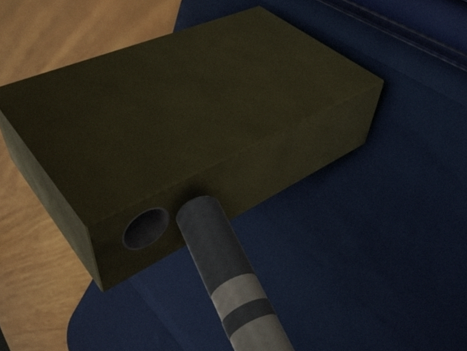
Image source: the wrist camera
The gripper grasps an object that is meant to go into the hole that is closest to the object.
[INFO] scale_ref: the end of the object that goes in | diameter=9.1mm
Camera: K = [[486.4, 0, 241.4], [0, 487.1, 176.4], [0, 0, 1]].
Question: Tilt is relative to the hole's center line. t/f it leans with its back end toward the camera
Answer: false

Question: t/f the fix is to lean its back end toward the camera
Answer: true

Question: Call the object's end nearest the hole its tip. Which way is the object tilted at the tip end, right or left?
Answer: Right

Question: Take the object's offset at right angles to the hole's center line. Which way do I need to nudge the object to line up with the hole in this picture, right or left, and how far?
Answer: Left, 9.8 mm

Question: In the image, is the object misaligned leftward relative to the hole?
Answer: No

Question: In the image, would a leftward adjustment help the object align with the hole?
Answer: Yes
